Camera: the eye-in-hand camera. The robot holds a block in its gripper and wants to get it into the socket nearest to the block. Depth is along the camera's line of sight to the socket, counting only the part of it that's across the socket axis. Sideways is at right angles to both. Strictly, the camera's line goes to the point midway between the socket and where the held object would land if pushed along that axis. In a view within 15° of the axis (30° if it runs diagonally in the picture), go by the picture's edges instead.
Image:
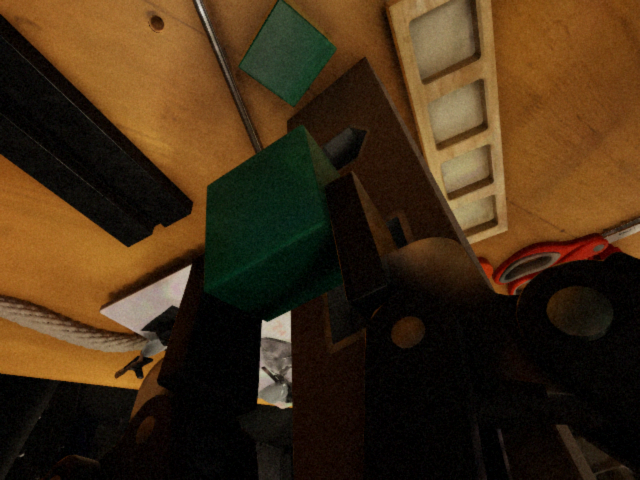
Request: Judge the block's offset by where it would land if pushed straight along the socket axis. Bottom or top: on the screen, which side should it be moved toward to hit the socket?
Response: top
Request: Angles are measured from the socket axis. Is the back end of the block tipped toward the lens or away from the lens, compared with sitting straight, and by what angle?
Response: Toward the lens, 13°
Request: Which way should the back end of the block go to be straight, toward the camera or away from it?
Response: Away from the camera, by 13°.
